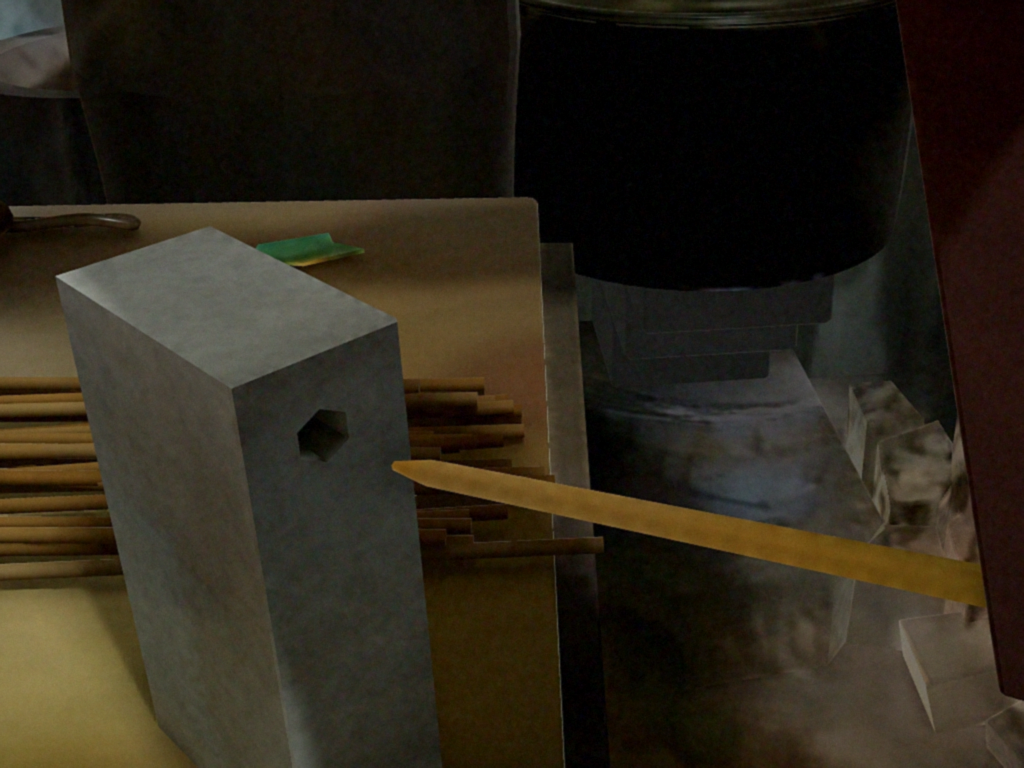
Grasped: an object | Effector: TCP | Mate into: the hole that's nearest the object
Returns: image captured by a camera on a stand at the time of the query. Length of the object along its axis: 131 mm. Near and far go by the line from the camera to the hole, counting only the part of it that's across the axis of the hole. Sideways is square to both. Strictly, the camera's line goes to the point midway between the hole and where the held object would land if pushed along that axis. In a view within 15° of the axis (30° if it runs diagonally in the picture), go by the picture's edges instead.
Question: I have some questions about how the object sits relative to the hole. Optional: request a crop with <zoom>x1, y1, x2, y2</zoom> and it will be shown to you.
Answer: <zoom>280, 310, 560, 590</zoom>
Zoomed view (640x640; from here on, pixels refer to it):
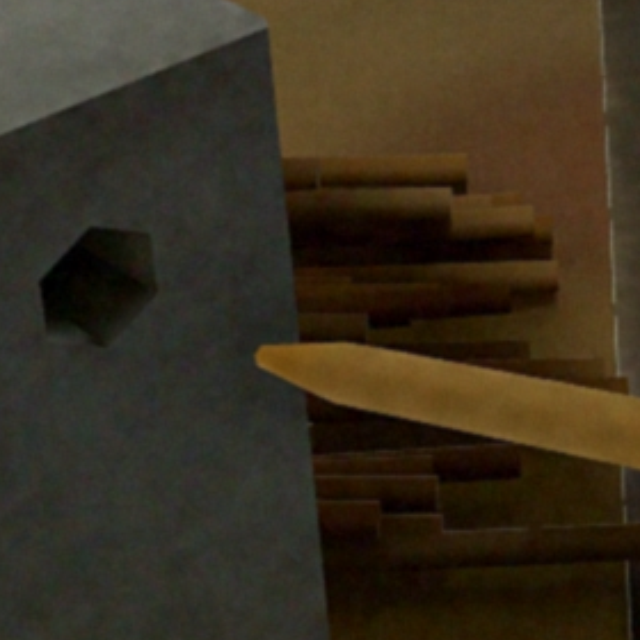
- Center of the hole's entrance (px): (99, 287)
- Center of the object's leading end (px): (264, 356)
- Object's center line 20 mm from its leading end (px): (465, 397)
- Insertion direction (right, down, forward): [-0.66, -0.33, 0.68]
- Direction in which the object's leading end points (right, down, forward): [-0.64, -0.07, 0.77]
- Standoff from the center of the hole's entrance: 14.8 mm
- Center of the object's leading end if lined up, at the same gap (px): (235, 373)
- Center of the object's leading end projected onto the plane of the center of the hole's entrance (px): (127, 272)
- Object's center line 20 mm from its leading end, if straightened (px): (473, 485)
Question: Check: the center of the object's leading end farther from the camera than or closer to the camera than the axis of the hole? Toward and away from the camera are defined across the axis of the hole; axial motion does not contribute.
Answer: Farther
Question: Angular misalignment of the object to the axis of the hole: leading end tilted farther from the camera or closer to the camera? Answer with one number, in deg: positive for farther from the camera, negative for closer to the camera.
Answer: 11
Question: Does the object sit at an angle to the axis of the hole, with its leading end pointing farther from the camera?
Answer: Yes
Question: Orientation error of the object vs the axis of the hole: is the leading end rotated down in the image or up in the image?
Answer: Down
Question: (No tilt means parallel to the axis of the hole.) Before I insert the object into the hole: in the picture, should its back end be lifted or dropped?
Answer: Dropped
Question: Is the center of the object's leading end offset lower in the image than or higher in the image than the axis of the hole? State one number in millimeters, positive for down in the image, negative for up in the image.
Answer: -1.8
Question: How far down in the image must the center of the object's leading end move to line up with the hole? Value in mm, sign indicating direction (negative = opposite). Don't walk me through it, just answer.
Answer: 1.8
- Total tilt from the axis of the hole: 16°
